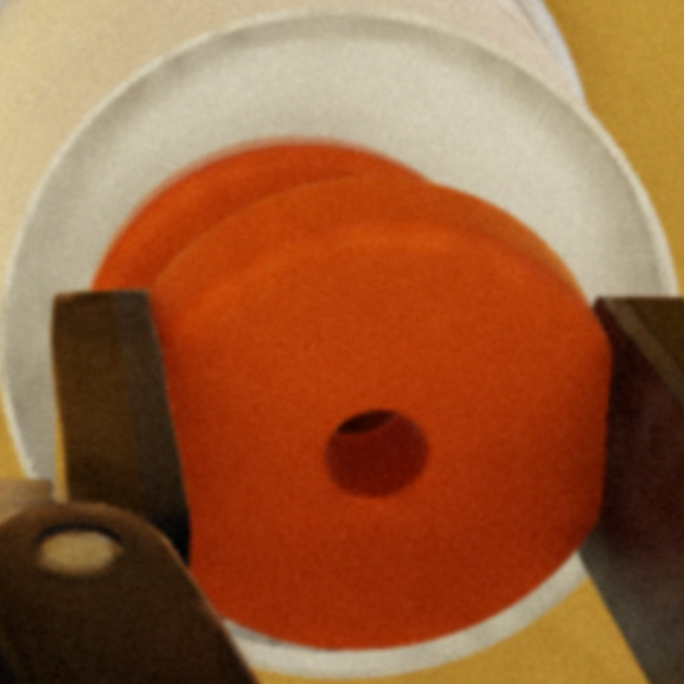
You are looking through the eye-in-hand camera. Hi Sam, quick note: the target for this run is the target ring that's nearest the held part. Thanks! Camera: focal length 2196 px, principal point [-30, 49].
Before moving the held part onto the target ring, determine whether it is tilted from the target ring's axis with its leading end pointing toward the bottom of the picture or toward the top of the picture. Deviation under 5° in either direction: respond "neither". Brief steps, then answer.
Leading end at [353, 383]
10 mm back along its center line: [376, 457]
If it were straight, that would be at [367, 415]
The difference has a component of 44.0 px toward the bottom of the picture
At about 13.41 px/mm, that's 44.0 / 13.41 = 3.3 mm
Its back end leans asin(3.3 / 10) = 19° that way, so its leading end points toward the top of the picture
So: Up

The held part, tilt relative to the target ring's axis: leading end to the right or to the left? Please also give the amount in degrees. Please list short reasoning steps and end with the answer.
Leading end at [353, 383]
10 mm back along its center line: [376, 457]
If it were straight, that would be at [367, 415]
The difference has a component of 11.1 px to the right
At about 13.78 px/mm, that's 11.1 / 13.78 = 0.8 mm
Its back end leans asin(0.8 / 10) = 5° that way, so its leading end points to the left
So: 5° left

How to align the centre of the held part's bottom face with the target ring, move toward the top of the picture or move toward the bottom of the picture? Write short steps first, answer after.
Leading end at [353, 383], target ring at [304, 370]
Gap along the axis ≈ 11.9 mm
Pushed straight on, it lands at [338, 350]
Its miss has a component of 20.3 px toward the top of the picture
Scale that way ≈ 11.86 px/mm
Offset = 20.3 / 11.86 = 1.7 mm
So: Down

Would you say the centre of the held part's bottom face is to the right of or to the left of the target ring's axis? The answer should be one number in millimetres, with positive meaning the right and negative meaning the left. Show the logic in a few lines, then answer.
Leading end at [353, 383], target ring at [304, 370]
Gap along the axis ≈ 11.9 mm
Pushed straight on, it lands at [338, 350]
Its miss has a component of 34.5 px to the right
Scale that way ≈ 12.13 px/mm
Offset = 34.5 / 12.13 = 2.8 mm
So: 2.8
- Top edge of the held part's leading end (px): [372, 168]
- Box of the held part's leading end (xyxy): [113, 169, 594, 579]
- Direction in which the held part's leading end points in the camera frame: [-0.01, -0.40, 0.92]
